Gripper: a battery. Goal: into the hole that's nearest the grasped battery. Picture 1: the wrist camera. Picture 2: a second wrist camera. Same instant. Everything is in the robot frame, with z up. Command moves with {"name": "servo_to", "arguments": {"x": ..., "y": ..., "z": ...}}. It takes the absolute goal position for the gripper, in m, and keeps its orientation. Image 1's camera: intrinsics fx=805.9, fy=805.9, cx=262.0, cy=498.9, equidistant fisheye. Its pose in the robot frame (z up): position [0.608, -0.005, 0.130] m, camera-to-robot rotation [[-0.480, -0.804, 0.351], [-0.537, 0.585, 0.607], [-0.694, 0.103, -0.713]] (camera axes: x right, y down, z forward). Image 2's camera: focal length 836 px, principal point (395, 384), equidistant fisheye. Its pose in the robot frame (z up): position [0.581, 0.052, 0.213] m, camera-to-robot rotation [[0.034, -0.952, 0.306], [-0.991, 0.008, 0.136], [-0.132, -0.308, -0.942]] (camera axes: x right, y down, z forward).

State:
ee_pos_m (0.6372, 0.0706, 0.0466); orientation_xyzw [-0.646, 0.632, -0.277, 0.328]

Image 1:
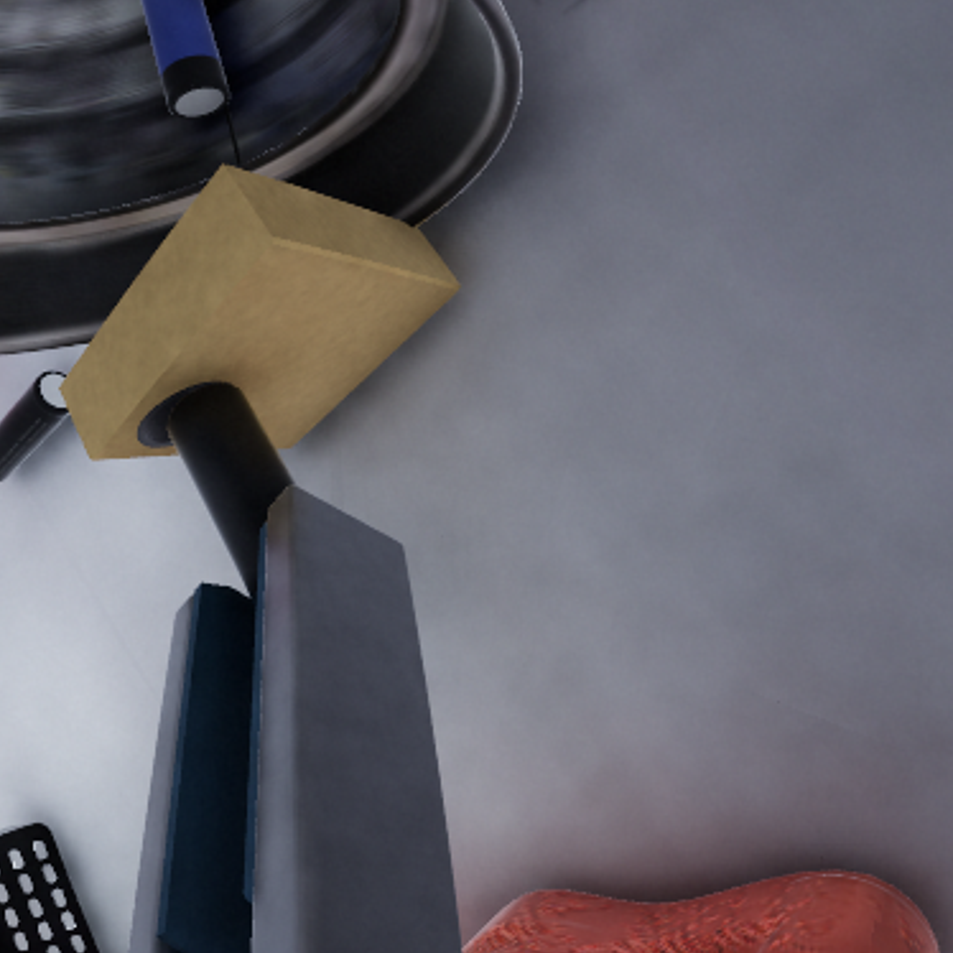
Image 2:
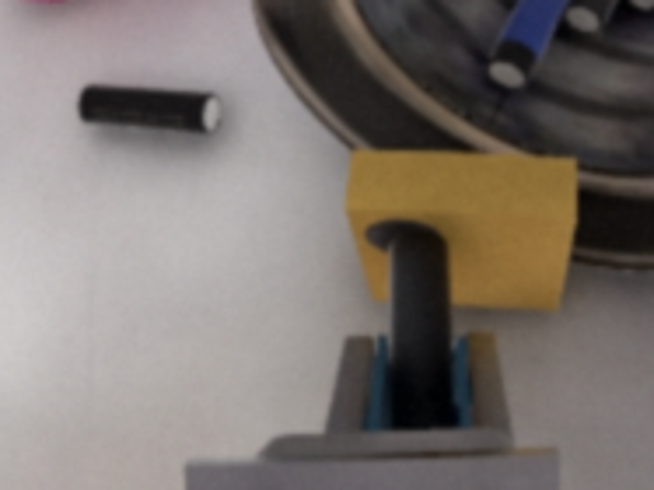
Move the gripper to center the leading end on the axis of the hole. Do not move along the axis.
{"name": "servo_to", "arguments": {"x": 0.6374, "y": 0.0740, "z": 0.0472}}

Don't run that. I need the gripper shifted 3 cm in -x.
{"name": "servo_to", "arguments": {"x": 0.6072, "y": 0.0706, "z": 0.0466}}
